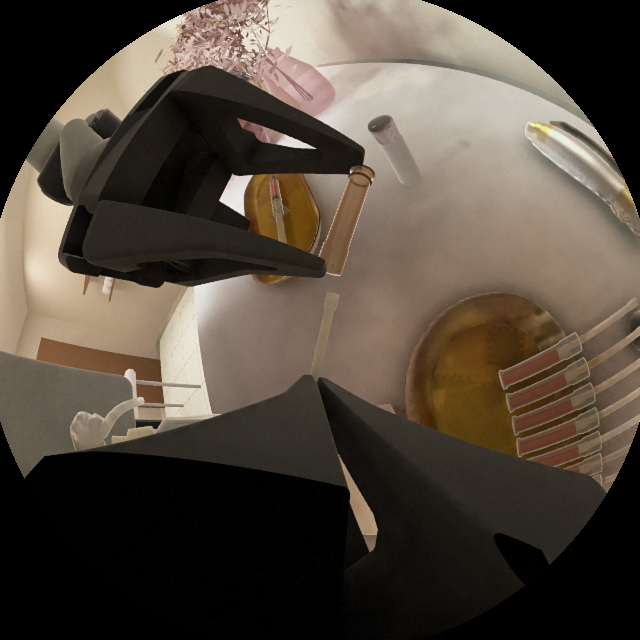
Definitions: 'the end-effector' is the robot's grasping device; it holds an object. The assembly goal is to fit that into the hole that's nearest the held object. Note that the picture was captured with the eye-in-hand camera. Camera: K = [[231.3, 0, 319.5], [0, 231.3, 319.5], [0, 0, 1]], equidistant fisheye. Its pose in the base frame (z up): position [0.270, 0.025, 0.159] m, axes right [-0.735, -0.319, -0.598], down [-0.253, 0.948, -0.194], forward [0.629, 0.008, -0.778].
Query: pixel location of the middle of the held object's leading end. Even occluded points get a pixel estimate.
(333, 292)
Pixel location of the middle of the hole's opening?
(328, 270)
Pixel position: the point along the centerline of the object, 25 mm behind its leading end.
(316, 366)
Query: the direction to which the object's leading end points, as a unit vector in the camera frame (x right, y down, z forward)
[0.21, -0.97, -0.13]
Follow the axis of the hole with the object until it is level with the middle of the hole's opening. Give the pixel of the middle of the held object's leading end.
(339, 272)
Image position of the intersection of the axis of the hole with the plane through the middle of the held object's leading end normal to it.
(322, 290)
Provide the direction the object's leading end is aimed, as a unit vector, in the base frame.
[0.00, -0.99, 0.16]
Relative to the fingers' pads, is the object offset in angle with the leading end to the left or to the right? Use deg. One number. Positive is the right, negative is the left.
0
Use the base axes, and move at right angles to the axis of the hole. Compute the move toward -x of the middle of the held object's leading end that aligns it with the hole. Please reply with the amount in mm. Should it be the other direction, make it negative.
-5
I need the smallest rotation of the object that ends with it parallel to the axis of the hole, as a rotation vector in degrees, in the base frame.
[6, 0, 0]
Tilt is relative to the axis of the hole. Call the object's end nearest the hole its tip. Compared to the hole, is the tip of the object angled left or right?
Left.
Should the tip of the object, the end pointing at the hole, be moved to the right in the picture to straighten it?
Yes
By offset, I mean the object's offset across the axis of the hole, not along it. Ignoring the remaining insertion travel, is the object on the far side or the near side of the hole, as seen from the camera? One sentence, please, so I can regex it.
It is on the near side.
